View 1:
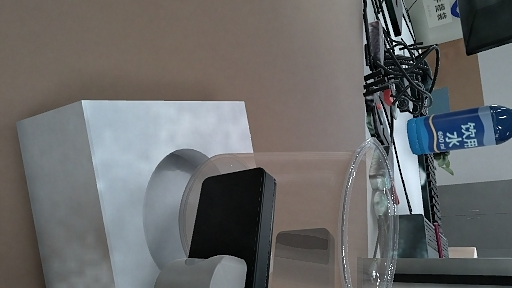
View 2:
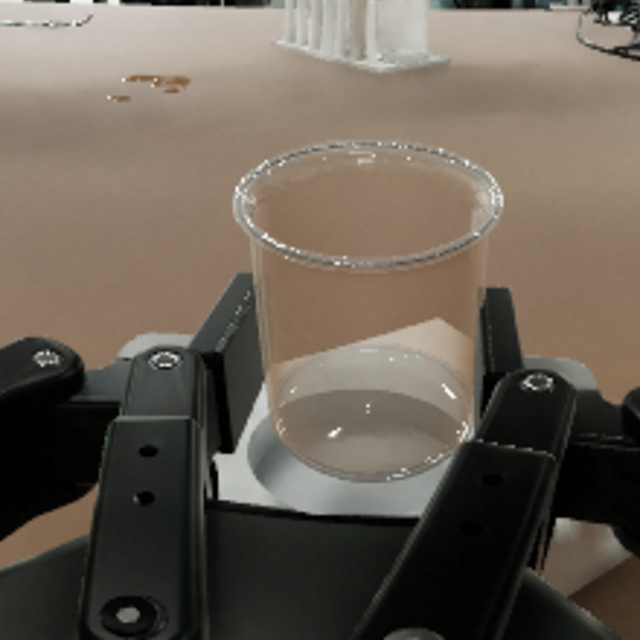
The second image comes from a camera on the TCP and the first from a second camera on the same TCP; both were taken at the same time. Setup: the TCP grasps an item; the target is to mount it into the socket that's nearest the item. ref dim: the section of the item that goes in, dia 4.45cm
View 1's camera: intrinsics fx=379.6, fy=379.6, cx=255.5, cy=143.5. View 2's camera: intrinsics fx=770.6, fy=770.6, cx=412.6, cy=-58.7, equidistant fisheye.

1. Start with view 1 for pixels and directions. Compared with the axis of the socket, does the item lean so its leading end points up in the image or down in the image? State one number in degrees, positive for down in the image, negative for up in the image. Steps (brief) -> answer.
Leading end at (216, 214)
50 mm back along its center line: (347, 226)
If it were straight, that would be at (349, 204)
The difference has a component of 21.3 px down in the image
At about 3.42 px/mm, that's 21.3 / 3.42 = 6.2 mm
Its tail end leans asin(6.2 / 50) = 7° that way, so its leading end points up in the image
Answer: -7
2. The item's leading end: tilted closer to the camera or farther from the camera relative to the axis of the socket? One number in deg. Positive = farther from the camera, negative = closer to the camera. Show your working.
If it were straight, the item would be seen about 53° from end-on
It's seen about 50° from end-on
Its tail end leans 53 - 50 = 3° closer to the camera, so its leading end points farther from the camera
Answer: 3
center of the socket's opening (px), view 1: (193, 214)
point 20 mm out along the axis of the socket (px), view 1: (238, 210)
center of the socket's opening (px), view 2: (358, 447)
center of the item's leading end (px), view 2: (372, 418)
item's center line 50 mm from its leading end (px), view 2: (368, 231)
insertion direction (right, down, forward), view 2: [-0.01, 1.00, 0.02]
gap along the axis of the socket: 8.2 mm
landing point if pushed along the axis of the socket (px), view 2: (373, 446)
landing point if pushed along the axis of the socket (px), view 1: (199, 215)
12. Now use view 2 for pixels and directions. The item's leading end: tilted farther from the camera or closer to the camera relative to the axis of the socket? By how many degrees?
farther, 8°
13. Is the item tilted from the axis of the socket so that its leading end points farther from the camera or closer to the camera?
farther
